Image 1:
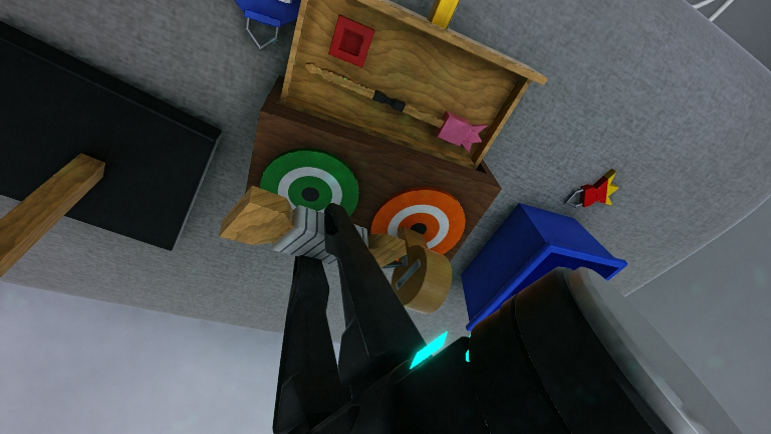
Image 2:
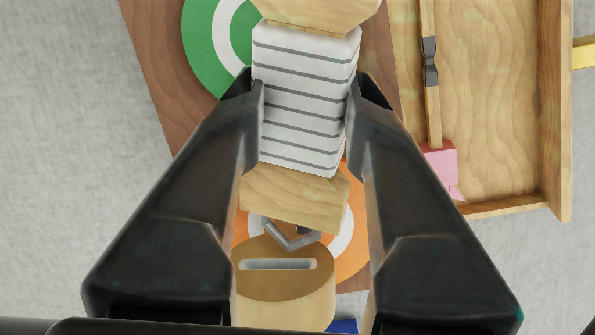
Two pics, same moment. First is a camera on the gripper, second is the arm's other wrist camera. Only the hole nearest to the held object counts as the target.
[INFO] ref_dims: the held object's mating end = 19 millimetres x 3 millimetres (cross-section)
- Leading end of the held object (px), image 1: (406,264)
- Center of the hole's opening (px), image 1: (407,274)
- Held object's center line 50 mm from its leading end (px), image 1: (332,241)
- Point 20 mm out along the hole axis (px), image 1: (377,263)
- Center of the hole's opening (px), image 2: (277,263)
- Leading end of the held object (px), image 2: (288,249)
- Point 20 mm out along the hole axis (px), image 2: (274,207)
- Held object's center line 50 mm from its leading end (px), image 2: (300,115)
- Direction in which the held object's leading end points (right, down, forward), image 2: [-0.07, 0.77, 0.63]
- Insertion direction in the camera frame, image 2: [0.04, 0.89, 0.45]
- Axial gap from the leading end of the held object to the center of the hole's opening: 2.3 mm
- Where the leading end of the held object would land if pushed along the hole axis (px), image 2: (289,255)
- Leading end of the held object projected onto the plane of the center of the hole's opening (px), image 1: (410,265)
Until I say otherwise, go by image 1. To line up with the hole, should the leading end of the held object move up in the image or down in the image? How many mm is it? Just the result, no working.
Down, 5.2 mm
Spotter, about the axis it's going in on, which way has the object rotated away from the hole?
Clockwise
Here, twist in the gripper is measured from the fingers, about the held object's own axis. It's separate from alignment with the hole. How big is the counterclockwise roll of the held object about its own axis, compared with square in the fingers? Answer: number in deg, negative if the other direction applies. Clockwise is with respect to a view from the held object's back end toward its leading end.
-16
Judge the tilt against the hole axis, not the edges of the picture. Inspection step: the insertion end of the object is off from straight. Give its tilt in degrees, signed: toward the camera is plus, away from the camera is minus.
-13°
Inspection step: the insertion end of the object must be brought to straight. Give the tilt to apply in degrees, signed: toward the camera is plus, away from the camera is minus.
13°
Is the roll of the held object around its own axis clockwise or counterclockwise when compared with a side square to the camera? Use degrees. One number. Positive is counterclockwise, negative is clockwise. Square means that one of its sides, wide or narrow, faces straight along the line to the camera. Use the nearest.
33
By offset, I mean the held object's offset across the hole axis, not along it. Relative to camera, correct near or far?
Near
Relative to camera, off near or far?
Far
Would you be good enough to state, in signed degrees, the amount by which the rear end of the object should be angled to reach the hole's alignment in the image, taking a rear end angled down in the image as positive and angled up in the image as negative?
-3°
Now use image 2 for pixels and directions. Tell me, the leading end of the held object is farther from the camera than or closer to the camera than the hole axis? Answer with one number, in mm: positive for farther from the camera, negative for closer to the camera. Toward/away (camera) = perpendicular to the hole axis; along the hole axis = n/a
3.8
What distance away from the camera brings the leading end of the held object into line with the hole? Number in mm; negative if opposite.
-3.8
